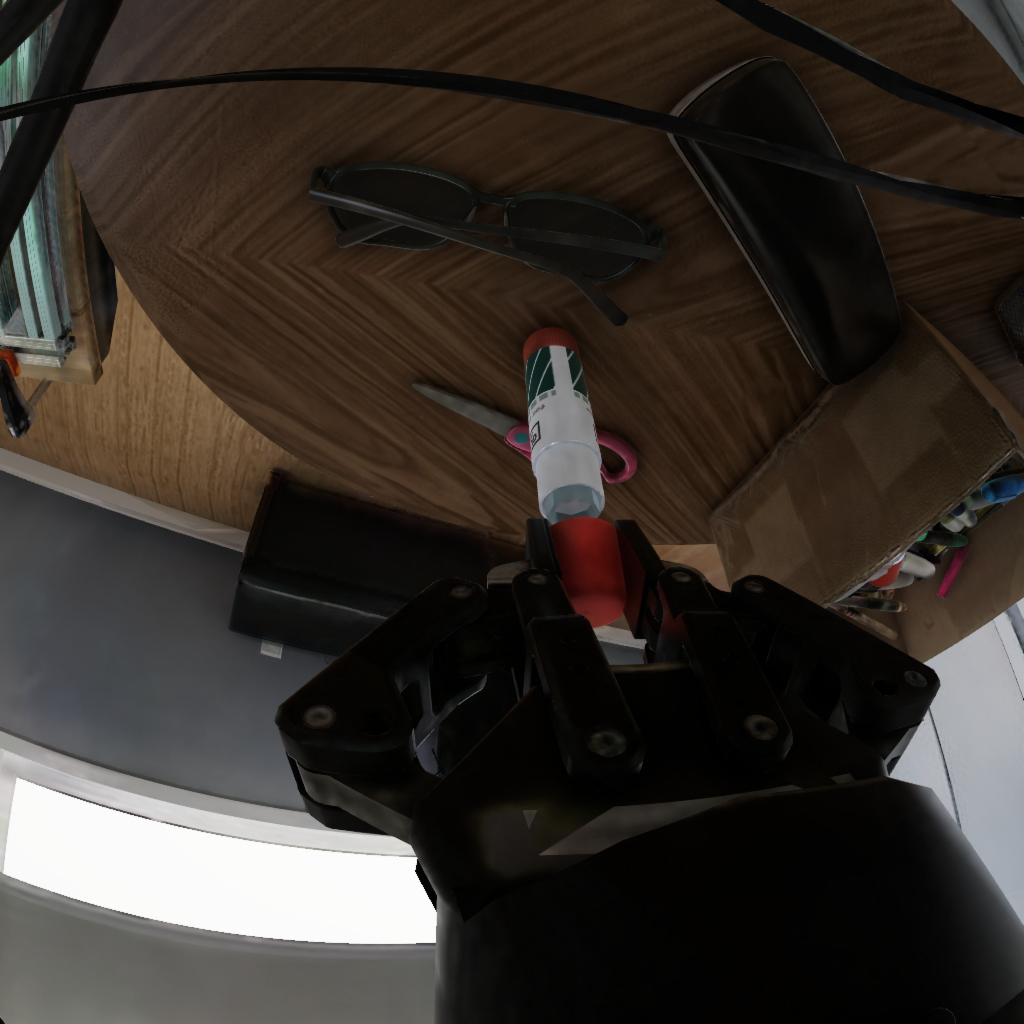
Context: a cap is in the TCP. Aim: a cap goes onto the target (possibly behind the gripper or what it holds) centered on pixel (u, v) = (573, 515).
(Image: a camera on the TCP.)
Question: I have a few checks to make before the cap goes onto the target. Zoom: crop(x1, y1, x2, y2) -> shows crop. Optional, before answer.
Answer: crop(490, 450, 670, 630)
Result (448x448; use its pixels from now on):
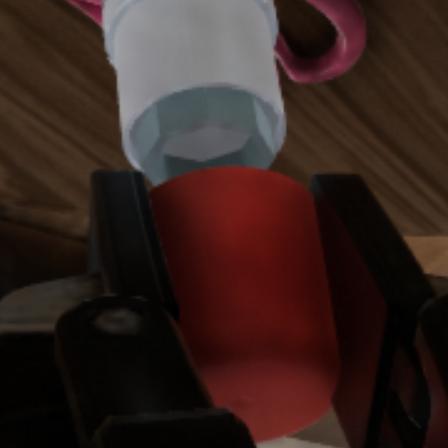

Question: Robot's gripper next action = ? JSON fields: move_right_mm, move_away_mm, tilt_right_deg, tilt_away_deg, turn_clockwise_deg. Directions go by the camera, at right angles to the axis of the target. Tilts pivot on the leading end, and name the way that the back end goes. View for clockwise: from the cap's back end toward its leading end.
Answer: {"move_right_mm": -0.6, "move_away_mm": 2.6, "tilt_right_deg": 0, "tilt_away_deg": 0, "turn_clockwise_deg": 0}

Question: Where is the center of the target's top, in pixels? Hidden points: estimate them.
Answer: (207, 162)

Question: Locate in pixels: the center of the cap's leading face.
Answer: (220, 226)

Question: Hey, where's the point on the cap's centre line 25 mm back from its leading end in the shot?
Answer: (240, 393)

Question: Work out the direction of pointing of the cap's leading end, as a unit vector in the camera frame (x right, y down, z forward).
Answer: [-0.03, -0.78, 0.63]

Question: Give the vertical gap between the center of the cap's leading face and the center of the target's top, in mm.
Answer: 12.9 mm

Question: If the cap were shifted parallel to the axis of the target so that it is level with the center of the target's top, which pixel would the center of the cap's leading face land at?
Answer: (210, 150)

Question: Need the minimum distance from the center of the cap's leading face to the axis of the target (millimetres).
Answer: 2.7 mm
